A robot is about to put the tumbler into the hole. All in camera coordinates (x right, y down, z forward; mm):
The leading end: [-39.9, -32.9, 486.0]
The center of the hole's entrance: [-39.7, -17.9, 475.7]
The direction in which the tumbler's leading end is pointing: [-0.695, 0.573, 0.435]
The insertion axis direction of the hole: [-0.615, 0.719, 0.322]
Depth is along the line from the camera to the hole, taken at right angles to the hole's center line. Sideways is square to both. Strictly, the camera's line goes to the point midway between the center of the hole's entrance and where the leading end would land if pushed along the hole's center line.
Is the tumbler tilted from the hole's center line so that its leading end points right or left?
Left

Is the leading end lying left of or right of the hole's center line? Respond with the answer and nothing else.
Left

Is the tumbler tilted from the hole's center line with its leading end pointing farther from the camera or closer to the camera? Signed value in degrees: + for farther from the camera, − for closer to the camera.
8

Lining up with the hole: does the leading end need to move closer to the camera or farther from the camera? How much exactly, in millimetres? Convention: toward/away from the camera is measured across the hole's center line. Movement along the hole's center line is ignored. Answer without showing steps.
Closer, 14.2 mm
